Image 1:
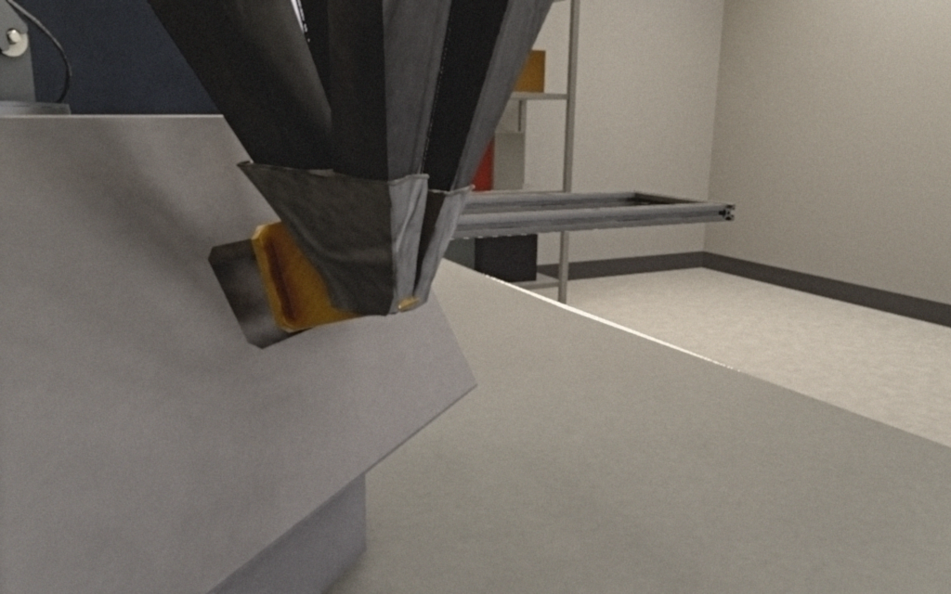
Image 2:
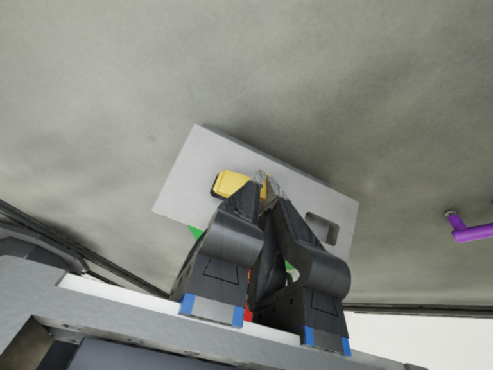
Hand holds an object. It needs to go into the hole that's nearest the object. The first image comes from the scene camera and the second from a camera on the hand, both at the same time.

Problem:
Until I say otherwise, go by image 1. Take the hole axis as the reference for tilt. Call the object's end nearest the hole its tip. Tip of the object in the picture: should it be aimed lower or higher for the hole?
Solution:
lower
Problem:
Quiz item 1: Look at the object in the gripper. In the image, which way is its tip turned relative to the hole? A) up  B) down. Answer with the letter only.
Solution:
A
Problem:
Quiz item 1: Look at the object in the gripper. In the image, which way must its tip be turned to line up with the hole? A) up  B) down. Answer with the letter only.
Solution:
B
